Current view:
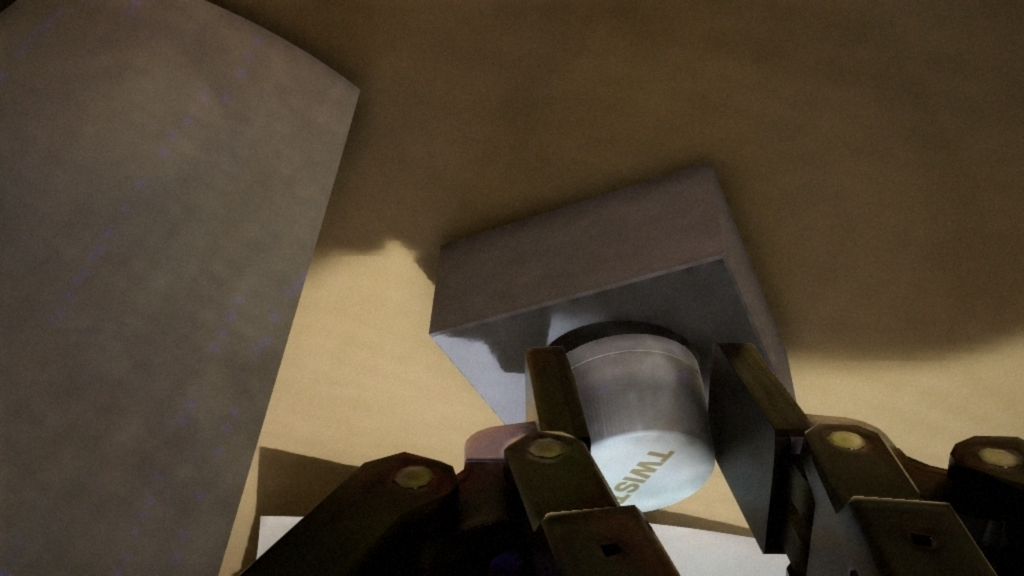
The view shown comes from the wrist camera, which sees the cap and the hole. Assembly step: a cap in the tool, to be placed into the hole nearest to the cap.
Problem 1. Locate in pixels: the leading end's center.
(620, 383)
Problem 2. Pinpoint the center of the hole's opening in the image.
(618, 370)
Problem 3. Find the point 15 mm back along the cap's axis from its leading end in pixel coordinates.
(632, 446)
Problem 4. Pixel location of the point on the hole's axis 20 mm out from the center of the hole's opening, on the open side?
(621, 454)
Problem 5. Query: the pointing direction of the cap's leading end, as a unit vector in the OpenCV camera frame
[-0.08, -0.73, 0.68]
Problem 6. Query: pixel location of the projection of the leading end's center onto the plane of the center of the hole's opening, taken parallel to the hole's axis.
(619, 367)
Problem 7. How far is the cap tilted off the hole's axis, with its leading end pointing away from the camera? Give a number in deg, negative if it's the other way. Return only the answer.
1
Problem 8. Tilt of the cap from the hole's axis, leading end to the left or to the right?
left
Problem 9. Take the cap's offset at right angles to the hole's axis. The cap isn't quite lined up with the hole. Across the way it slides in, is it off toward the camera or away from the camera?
toward
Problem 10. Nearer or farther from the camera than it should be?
nearer
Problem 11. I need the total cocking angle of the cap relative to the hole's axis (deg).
7°
